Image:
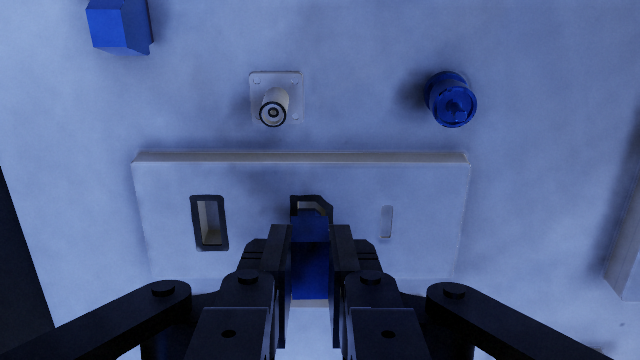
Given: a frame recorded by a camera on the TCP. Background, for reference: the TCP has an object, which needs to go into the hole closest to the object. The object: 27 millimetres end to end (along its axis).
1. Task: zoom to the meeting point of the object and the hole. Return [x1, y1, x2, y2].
[250, 170, 400, 320]
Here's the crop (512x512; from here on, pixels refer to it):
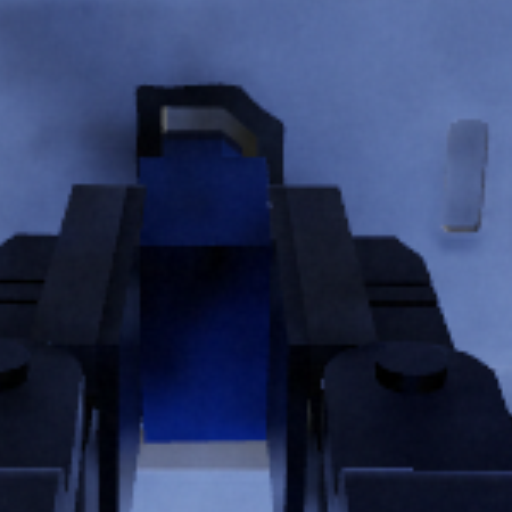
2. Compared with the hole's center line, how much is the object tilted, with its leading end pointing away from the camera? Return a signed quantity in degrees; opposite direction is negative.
5
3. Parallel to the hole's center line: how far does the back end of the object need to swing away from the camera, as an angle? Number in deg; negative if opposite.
5
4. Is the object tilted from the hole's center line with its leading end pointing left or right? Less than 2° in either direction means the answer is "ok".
ok
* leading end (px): [204, 201]
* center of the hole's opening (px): [208, 183]
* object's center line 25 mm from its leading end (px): [204, 335]
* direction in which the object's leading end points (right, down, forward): [-0.02, -0.40, 0.92]
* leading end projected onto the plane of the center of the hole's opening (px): [205, 184]
